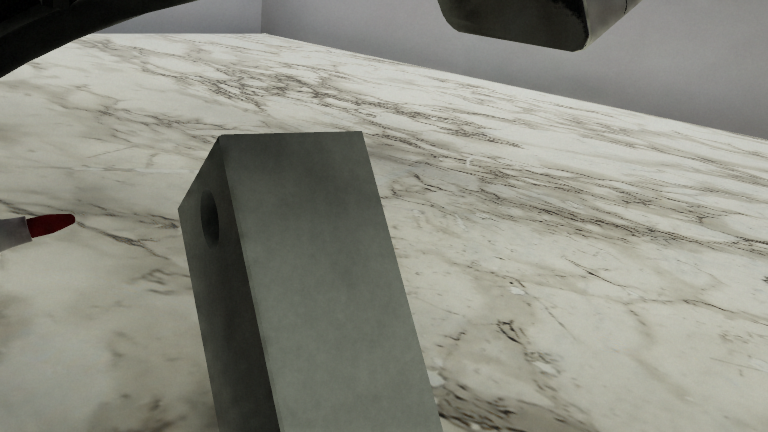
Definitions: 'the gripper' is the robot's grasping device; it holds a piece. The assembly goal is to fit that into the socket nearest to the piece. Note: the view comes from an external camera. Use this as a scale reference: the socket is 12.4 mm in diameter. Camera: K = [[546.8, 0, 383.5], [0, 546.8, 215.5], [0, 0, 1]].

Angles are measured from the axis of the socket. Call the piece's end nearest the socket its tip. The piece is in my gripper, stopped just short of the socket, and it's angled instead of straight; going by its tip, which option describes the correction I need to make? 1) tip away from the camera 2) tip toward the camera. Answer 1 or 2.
1
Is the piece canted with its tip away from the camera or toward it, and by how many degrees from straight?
Tip toward the camera, 5°
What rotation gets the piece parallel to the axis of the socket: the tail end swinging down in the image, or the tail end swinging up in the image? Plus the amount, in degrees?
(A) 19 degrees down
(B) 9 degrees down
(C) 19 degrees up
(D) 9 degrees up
D
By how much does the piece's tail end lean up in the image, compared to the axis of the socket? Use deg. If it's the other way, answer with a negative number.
-9
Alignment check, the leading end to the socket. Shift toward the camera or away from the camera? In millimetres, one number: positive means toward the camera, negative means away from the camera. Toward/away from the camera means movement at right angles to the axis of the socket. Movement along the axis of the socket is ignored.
0.4
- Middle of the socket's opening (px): (209, 219)
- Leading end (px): (75, 218)
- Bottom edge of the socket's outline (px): (212, 250)
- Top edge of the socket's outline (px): (205, 188)
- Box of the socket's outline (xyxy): [200, 188, 219, 250]
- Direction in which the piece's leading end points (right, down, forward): [0.85, -0.25, 0.45]
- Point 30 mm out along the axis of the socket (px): (28, 239)
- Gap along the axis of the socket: 22.9 mm
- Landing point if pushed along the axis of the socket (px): (207, 205)
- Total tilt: 10 degrees
